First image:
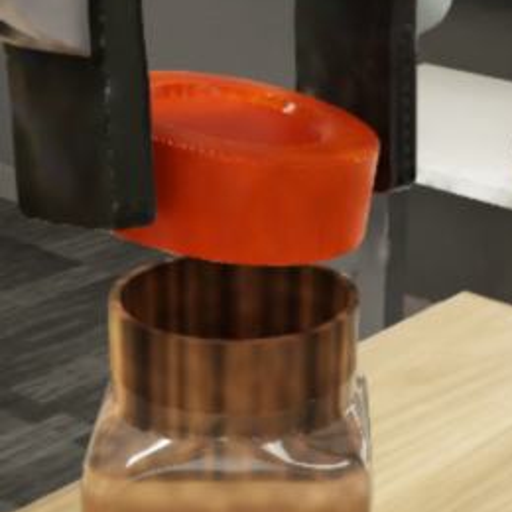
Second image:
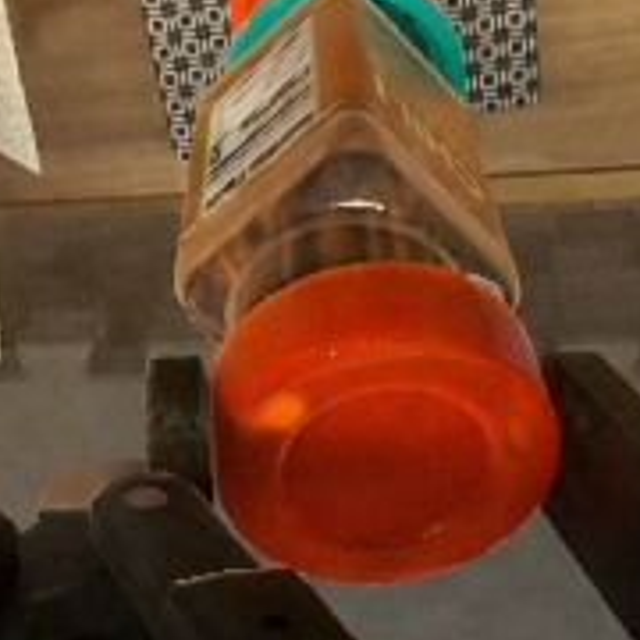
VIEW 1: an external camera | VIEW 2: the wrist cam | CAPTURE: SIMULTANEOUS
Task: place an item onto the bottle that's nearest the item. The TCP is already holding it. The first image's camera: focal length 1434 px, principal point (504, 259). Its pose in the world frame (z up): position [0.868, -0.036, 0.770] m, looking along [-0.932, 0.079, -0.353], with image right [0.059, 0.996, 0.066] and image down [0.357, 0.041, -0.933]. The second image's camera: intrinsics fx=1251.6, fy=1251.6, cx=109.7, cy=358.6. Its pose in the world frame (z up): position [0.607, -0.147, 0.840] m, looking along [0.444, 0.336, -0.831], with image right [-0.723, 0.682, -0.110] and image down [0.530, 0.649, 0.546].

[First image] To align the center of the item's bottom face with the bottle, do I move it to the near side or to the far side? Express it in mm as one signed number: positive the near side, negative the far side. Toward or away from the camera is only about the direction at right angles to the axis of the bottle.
4.6
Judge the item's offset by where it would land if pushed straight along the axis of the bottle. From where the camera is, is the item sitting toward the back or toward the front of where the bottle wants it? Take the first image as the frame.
back
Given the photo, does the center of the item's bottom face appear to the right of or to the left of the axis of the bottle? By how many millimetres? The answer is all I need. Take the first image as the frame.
2.4 mm left
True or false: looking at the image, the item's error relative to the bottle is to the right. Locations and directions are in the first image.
False
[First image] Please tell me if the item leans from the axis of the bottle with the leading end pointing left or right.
Left
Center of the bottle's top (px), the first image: (235, 294)
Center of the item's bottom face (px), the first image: (219, 208)
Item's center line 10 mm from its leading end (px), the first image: (229, 146)
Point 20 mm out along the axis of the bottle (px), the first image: (235, 168)
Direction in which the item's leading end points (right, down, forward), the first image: [-0.22, 0.92, 0.33]
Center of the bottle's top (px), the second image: (351, 374)
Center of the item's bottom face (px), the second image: (367, 394)
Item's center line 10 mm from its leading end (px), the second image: (379, 445)
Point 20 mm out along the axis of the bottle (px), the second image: (358, 458)
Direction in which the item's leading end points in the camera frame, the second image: [0.00, -0.64, 0.77]
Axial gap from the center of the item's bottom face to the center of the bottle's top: 12.2 mm
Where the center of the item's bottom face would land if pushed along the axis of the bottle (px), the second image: (362, 345)
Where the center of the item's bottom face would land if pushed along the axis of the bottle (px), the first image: (219, 283)
